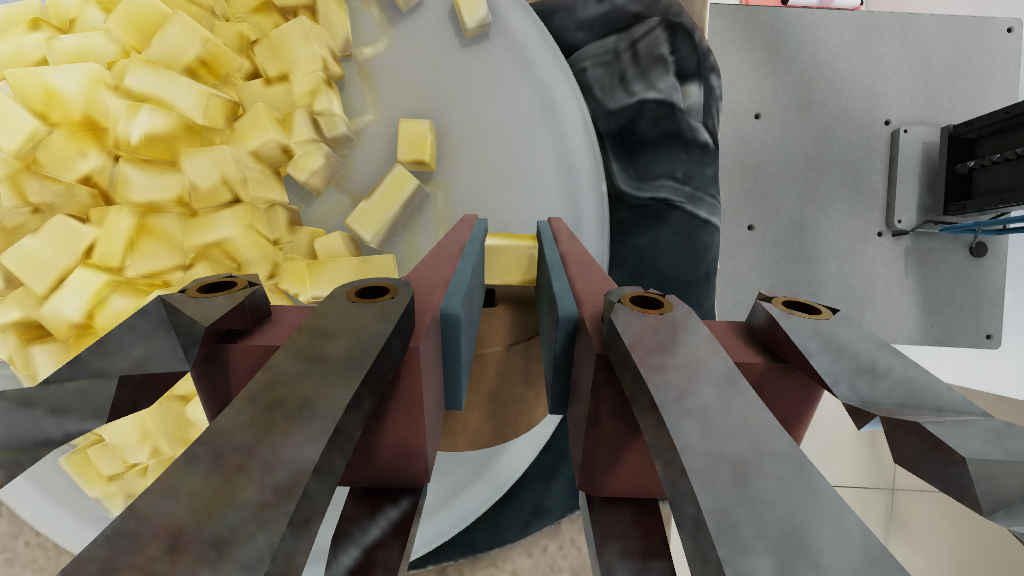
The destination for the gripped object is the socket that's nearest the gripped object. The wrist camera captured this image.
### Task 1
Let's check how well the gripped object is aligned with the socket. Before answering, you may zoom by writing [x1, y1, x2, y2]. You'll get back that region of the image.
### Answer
[360, 160, 630, 430]
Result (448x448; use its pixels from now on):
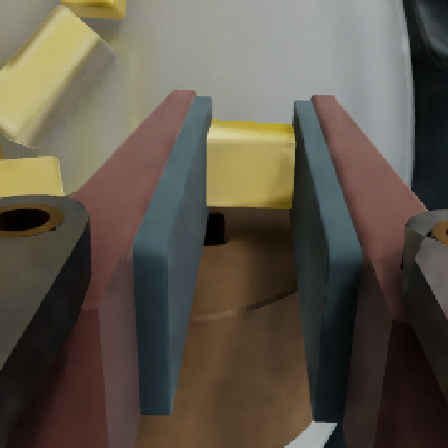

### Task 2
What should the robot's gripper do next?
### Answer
Swing the gripped object's back end 5 deg left, pivoting on its leading end. Move the gripped object 14 mm left and 5 mm away from the camera. Then slide it straight in.

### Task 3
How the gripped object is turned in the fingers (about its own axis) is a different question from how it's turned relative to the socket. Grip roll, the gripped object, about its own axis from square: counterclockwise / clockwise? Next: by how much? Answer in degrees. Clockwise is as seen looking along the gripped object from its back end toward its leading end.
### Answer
counterclockwise, 7 deg

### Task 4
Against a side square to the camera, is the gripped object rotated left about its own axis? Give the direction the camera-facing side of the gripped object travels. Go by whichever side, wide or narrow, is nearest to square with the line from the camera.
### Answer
no

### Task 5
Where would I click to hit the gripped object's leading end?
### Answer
(243, 195)

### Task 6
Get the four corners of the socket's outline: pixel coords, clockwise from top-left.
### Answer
(115, 217), (223, 212), (229, 244), (108, 250)

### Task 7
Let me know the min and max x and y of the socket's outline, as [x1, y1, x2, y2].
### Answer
[108, 212, 229, 250]

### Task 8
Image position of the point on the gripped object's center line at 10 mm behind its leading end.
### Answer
(248, 140)

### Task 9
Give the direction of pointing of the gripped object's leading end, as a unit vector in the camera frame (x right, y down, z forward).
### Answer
[-0.08, 0.93, 0.37]

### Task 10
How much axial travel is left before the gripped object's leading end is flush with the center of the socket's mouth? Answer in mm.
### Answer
8 mm

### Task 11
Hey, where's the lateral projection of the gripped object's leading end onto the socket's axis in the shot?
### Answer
(167, 188)

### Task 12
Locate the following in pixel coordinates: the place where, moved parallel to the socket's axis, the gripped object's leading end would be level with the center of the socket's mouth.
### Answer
(244, 238)
